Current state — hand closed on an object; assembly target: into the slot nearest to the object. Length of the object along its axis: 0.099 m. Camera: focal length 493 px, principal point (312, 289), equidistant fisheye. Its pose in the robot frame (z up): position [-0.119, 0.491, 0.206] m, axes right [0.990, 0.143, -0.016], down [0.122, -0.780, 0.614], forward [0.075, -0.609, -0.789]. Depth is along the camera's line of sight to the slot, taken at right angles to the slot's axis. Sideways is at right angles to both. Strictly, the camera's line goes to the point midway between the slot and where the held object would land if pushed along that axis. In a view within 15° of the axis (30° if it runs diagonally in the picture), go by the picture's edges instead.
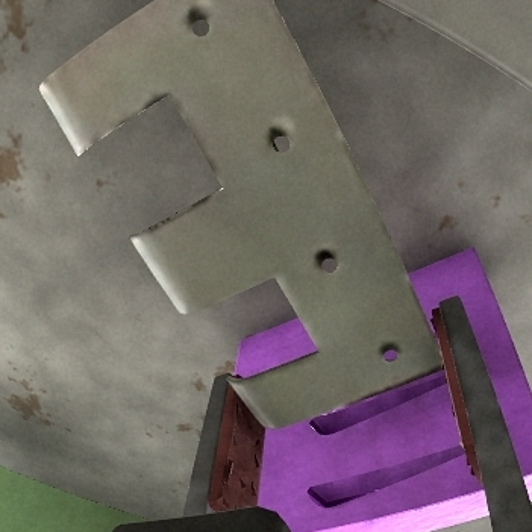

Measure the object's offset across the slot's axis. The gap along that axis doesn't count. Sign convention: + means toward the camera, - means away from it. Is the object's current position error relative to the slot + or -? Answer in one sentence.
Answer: The error is -.
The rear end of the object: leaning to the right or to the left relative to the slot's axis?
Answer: right
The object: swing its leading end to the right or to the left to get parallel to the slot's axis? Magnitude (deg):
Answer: right, 6°
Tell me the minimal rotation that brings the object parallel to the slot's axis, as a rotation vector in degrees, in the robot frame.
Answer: [7, 5, 2]
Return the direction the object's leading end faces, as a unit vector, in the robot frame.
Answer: [0.57, -0.81, 0.16]
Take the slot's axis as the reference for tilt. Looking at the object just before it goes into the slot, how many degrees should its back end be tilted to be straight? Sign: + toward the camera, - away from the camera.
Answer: +7°
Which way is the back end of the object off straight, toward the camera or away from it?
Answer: Away from the camera, by 7°.
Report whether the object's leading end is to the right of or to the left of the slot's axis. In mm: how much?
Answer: right, 4 mm
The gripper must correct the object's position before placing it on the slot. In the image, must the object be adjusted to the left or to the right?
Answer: To the left
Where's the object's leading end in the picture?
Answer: (348, 402)
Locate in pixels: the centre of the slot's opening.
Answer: (392, 478)
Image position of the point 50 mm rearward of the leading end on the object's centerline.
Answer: (246, 231)
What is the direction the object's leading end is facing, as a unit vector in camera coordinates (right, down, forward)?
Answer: [0.44, 0.80, 0.41]
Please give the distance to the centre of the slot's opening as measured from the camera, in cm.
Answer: 14.4 cm
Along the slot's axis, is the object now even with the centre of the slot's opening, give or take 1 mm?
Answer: no
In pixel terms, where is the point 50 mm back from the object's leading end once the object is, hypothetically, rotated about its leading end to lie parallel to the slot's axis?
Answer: (233, 253)
